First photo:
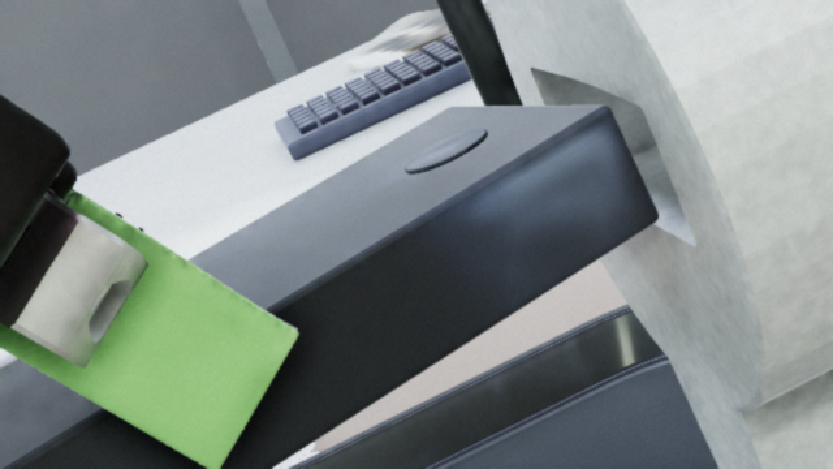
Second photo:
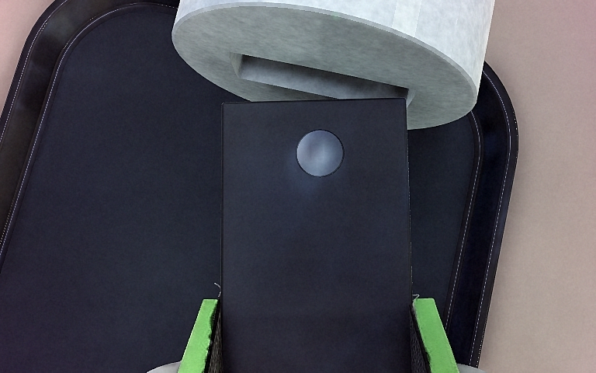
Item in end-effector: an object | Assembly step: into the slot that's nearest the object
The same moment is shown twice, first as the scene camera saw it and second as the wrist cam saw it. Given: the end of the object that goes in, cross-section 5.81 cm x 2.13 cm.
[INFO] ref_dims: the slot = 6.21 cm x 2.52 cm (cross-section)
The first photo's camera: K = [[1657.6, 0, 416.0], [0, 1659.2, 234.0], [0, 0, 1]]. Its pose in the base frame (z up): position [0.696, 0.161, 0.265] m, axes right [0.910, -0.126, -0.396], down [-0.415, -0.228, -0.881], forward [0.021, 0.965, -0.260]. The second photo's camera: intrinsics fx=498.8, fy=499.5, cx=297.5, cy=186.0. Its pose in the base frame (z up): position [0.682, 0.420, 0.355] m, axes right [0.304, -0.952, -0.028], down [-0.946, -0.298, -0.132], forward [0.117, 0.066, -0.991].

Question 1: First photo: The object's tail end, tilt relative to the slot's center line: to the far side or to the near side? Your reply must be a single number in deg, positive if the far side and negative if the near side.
-12

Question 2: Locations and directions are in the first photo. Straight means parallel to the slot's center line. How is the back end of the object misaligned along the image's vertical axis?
Tilted down

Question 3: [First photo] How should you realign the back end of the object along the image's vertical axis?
Tilt it up

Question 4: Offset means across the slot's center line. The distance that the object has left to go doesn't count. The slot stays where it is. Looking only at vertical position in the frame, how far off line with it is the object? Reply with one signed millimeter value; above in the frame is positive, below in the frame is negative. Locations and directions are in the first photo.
+2.6 mm

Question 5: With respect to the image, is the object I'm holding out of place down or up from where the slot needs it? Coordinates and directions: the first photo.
up

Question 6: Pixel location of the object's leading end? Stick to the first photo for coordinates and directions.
(549, 156)

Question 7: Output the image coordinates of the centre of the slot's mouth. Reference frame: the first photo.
(604, 147)

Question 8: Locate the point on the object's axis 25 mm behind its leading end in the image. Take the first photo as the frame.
(431, 229)

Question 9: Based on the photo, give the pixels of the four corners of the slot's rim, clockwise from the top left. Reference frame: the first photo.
(527, 62), (640, 102), (698, 248), (576, 182)

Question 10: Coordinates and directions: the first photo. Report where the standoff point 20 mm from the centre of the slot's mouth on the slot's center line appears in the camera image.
(501, 197)

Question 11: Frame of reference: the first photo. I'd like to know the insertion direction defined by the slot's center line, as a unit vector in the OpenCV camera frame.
[0.89, -0.43, 0.11]

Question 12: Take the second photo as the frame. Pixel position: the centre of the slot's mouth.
(320, 83)

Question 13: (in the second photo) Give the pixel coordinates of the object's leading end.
(313, 107)

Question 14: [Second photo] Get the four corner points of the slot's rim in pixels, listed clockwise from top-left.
(226, 50), (419, 89), (403, 112), (237, 77)

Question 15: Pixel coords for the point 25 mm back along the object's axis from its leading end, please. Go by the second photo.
(314, 182)

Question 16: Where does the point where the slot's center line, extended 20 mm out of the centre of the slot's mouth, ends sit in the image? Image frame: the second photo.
(308, 139)

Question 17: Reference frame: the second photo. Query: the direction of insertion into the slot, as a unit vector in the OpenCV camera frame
[0.22, -0.97, 0.12]

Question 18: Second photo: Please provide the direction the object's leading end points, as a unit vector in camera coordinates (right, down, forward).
[-0.02, -0.99, 0.10]

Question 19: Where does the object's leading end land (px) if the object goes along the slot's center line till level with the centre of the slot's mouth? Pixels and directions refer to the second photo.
(319, 80)

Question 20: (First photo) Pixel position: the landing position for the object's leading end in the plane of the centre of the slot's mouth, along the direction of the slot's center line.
(598, 133)
